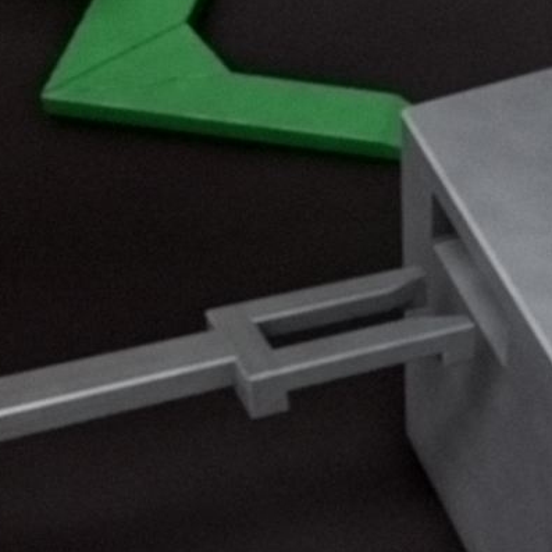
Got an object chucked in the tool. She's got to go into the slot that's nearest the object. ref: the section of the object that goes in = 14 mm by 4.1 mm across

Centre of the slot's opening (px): [468, 278]
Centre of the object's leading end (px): [447, 310]
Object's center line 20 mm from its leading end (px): [248, 356]
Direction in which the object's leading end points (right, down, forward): [0.88, -0.23, 0.42]
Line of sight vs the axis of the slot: 73 degrees
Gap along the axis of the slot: 3.2 mm
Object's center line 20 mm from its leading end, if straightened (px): [251, 375]
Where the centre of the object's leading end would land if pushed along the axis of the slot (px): [476, 300]
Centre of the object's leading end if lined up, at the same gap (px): [439, 287]
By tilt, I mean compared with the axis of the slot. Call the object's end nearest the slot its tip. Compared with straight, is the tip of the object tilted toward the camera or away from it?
The tip is tilted 4° away from the camera.
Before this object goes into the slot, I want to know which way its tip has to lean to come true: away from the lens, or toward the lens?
Toward the lens
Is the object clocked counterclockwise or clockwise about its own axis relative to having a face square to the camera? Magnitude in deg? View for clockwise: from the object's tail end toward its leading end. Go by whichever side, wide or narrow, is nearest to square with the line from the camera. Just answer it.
31 degrees clockwise
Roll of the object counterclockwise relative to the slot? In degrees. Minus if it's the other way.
22
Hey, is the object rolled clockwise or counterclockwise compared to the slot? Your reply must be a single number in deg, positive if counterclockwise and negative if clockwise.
22
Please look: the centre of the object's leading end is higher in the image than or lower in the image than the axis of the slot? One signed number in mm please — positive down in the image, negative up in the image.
2.4
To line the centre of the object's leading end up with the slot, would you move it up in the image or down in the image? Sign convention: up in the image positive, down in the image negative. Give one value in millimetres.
2.4
